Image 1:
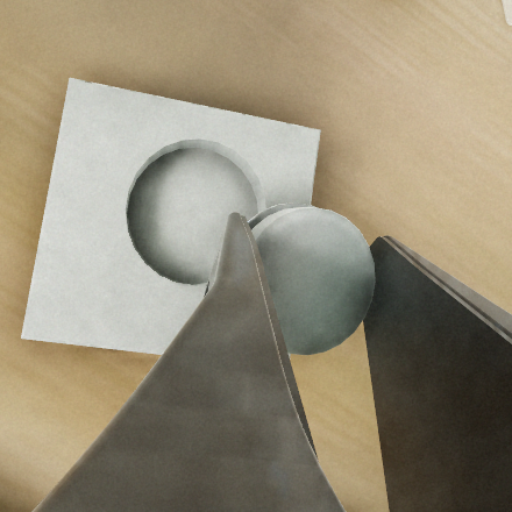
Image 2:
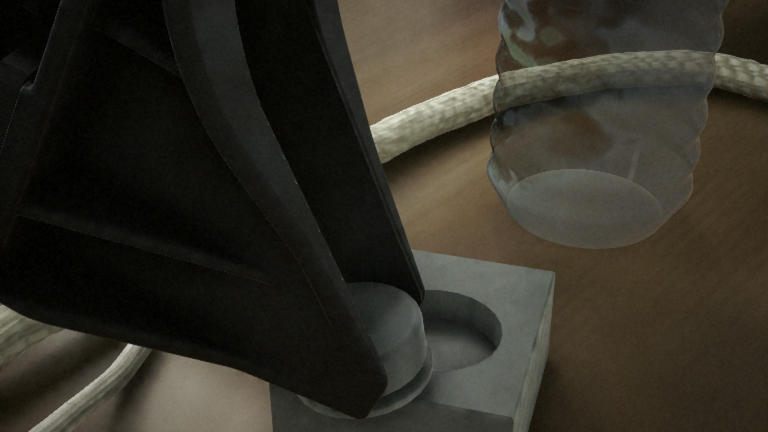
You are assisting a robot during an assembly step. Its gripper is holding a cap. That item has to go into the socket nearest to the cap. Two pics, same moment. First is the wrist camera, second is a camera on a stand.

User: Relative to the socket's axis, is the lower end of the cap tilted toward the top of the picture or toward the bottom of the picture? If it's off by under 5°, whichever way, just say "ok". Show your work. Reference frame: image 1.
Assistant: Lower end at (290,274)
10 mm back along its center line: (306,280)
If it were straight, that would be at (303,274)
The difference has a component of 6.5 px toward the bottom of the picture
At about 5.0 px/mm, that's 6.5 / 5.0 = 1.3 mm
Its top leans asin(1.3 / 10) = 7° that way, so its lower end points toward the top of the picture
Answer: Up

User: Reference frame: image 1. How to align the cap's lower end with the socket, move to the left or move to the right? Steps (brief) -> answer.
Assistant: Lower end at (290,274), socket at (197,211)
Gap along the axis ≈ 2.6 mm
Pushed straight in, it lands at (287,274)
Its miss has a component of 89.4 px to the right
Scale that way ≈ 4.48 px/mm
Offset = 89.4 / 4.48 = 20.0 mm
Answer: Left

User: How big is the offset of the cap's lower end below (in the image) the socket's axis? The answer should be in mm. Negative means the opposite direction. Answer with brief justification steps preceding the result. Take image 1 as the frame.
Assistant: Lower end at (290,274), socket at (197,211)
Gap along the axis ≈ 2.6 mm
Pushed straight in, it lands at (287,274)
Its miss has a component of 61.4 px toward the bottom of the picture
Scale that way ≈ 4.54 px/mm
Offset = 61.4 / 4.54 = 13.5 mm
Answer: 13.5

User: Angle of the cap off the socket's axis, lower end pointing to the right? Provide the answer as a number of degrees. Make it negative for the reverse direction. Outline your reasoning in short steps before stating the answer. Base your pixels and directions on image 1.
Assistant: Lower end at (290,274)
10 mm back along its center line: (306,280)
If it were straight, that would be at (303,274)
The difference has a component of 3.0 px to the right
At about 4.79 px/mm, that's 3.0 / 4.79 = 0.6 mm
Its top leans asin(0.6 / 10) = 3° that way, so its lower end points to the left
Answer: -3
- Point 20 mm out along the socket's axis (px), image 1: (209,199)
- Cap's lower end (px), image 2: (362,370)
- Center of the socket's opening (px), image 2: (433,328)
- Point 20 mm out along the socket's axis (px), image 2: (435,257)
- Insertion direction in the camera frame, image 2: [0.01, 0.85, 0.53]
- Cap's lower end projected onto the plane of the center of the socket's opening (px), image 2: (362,379)

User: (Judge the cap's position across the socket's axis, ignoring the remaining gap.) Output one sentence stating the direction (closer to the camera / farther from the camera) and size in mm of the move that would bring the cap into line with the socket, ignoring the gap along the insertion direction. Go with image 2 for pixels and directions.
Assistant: Move it 18.1 mm farther from the camera.

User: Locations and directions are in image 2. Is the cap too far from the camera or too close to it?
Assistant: Too close to the camera, by 18.1 mm.

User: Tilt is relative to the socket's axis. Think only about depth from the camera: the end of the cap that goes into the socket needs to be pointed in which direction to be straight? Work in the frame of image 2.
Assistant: Toward the camera

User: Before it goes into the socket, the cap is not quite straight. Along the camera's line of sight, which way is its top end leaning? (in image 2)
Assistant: Toward the camera
